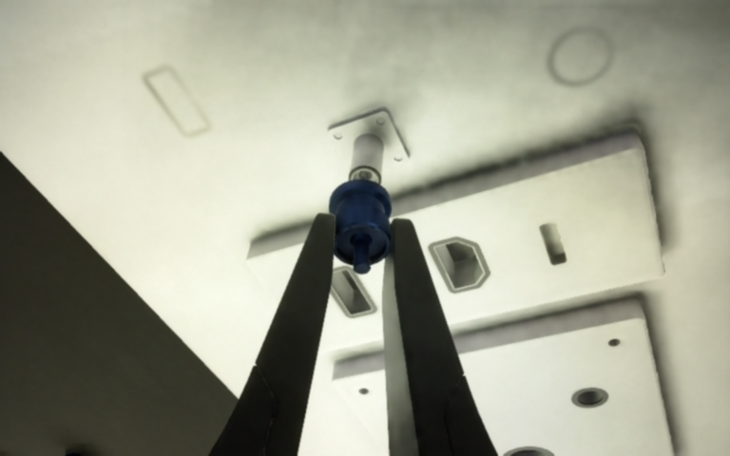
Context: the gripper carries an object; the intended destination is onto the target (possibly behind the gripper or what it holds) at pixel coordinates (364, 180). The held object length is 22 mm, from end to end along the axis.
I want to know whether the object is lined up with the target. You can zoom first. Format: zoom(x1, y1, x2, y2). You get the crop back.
zoom(220, 90, 420, 290)
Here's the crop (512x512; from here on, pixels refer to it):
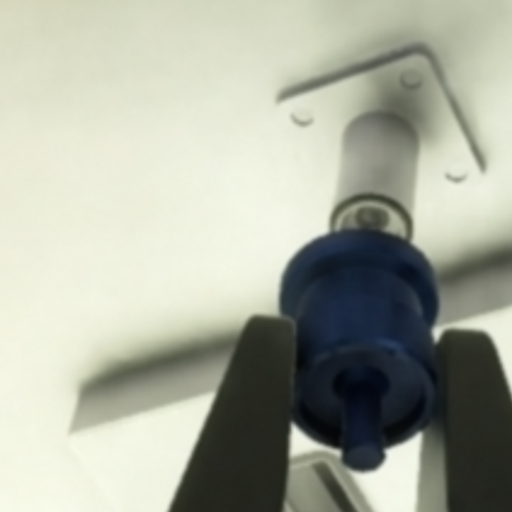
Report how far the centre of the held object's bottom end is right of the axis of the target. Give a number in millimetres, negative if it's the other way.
-0.5
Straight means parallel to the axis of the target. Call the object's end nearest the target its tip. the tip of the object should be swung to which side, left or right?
right
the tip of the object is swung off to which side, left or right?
left
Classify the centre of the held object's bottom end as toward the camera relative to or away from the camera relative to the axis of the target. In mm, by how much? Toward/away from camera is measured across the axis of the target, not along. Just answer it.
toward, 3.1 mm
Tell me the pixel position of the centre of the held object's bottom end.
(358, 288)
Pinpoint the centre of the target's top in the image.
(370, 231)
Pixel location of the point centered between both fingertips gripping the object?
(348, 338)
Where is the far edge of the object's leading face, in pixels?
(352, 347)
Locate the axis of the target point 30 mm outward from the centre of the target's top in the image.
(346, 446)
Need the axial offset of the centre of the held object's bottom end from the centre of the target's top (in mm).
12.7 mm
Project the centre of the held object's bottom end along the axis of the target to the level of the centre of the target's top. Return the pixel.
(368, 206)
